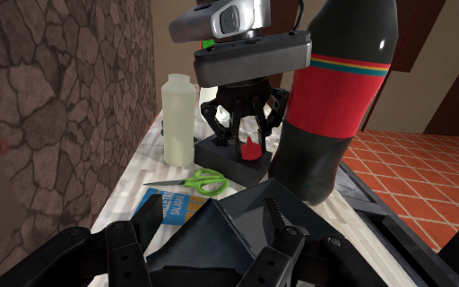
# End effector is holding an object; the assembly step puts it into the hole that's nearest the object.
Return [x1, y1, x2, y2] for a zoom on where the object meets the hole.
[190, 100, 290, 200]
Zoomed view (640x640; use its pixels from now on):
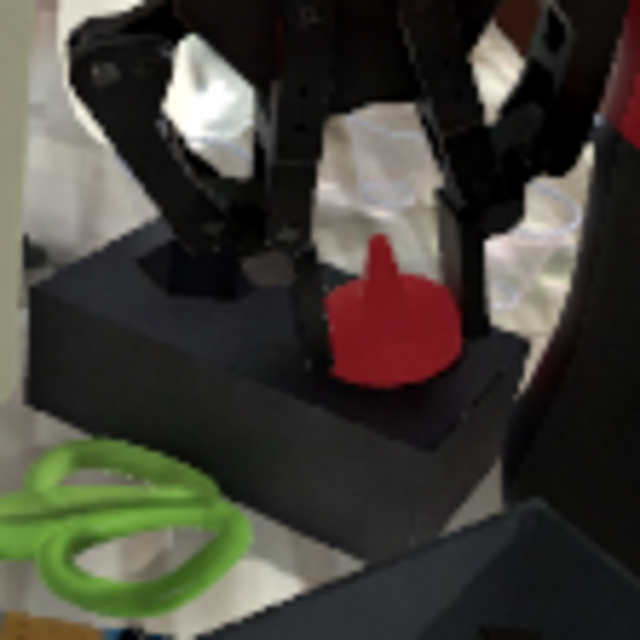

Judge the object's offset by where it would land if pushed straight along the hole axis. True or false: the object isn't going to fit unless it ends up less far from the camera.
False

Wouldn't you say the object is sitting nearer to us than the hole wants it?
Yes

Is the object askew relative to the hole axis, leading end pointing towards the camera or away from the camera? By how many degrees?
away, 5°

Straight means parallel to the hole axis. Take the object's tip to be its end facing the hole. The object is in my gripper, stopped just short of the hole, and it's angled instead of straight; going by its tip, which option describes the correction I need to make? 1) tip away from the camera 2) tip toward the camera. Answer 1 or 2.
2

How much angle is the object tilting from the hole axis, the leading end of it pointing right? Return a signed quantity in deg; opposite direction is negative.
+14

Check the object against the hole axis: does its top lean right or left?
left

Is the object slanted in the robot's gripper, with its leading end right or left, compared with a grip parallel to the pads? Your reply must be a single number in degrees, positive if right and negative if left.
0
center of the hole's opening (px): [389, 340]
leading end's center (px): [390, 344]
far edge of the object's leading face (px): [395, 306]
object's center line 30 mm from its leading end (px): [379, 251]
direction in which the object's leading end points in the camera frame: [0.15, 0.85, 0.50]
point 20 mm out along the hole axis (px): [401, 280]
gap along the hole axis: 6 mm
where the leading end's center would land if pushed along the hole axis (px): [386, 364]
